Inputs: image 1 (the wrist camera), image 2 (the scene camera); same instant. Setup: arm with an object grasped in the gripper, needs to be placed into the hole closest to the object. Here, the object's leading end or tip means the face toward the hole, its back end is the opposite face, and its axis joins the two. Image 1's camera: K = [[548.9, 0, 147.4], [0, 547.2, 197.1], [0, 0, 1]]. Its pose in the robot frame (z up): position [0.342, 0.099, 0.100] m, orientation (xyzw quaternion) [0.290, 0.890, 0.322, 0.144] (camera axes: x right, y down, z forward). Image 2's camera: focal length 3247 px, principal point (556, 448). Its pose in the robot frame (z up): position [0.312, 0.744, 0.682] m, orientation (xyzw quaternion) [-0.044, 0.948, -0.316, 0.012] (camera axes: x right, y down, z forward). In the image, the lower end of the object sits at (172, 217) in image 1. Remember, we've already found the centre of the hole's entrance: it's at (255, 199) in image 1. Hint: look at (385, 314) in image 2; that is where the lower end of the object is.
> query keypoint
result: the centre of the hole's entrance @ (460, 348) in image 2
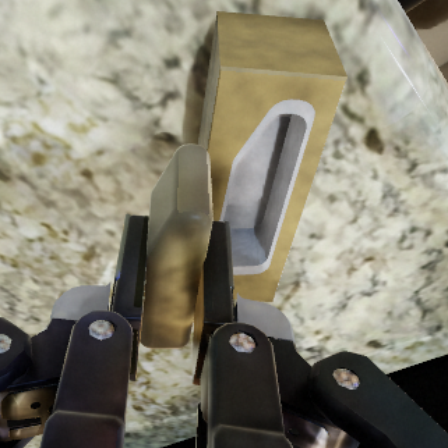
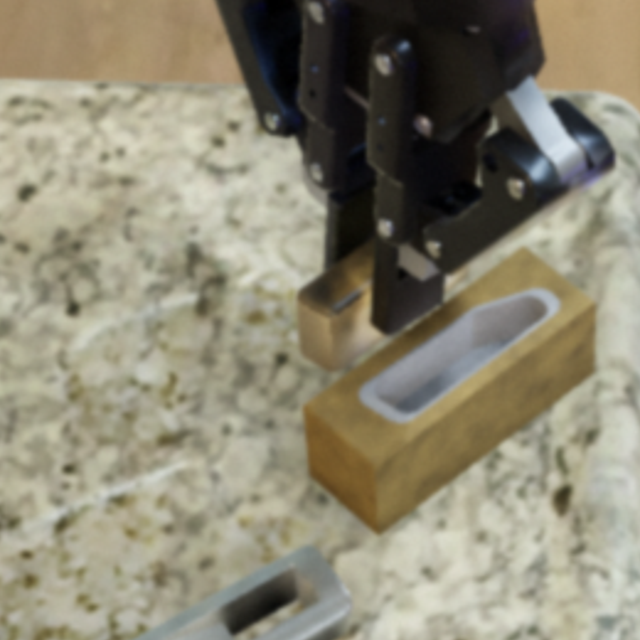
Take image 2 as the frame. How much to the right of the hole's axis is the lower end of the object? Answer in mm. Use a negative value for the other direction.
-20
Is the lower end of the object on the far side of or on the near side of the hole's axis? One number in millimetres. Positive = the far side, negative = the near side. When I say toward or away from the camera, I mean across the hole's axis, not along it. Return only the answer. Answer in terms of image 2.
12
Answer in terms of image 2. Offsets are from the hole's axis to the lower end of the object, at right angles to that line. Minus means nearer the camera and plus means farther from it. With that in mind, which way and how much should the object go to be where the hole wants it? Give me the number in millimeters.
-12 mm
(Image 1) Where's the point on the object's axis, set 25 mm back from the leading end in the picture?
(169, 287)
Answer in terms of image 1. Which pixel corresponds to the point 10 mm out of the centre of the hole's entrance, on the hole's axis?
(258, 224)
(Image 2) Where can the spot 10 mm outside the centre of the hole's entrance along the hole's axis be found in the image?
(459, 325)
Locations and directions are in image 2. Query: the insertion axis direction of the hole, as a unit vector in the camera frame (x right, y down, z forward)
[-0.01, 0.60, 0.80]
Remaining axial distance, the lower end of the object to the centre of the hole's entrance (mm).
2 mm
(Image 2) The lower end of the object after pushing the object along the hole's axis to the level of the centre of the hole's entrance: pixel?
(385, 318)
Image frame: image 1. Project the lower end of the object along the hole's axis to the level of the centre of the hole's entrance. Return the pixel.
(172, 212)
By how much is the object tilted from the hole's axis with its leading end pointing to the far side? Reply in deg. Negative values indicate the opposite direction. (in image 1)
-1
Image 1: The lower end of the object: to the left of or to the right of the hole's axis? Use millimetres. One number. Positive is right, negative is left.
-23
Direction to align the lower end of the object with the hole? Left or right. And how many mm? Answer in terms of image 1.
Right, 23 mm
